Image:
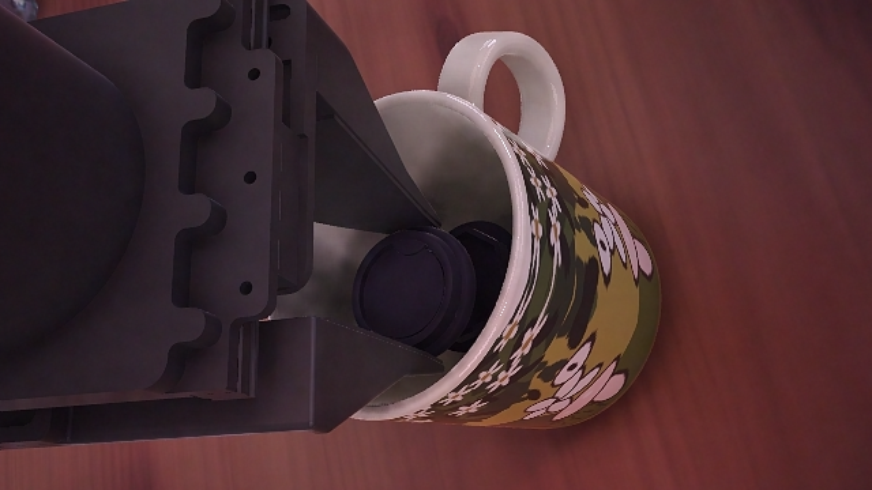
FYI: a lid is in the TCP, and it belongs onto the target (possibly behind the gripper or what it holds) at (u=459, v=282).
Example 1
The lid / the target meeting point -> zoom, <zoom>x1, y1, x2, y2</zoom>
<zoom>310, 210, 560, 460</zoom>
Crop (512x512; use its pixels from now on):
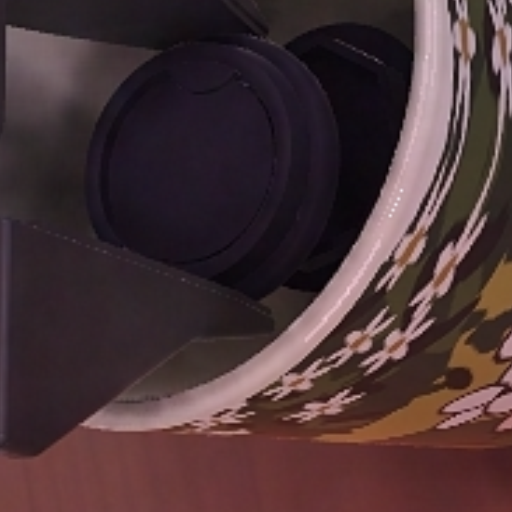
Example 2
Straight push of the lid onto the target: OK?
Not yet. Swing the lid's rear end 6 degrees farther from the camera, pivoting on its leading end. Move the lid 6 mm up in the image and 4 mm closer to the camera. Then slide it straight on.
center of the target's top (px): [304, 149]
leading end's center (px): [216, 174]
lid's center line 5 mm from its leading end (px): [194, 166]
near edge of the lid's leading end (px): [331, 213]
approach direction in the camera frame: [0.62, 0.23, 0.75]
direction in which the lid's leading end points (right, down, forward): [0.53, 0.24, 0.81]
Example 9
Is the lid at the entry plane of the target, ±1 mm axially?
no
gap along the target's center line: 10 mm
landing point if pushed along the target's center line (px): [265, 189]
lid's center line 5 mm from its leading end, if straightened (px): [190, 166]
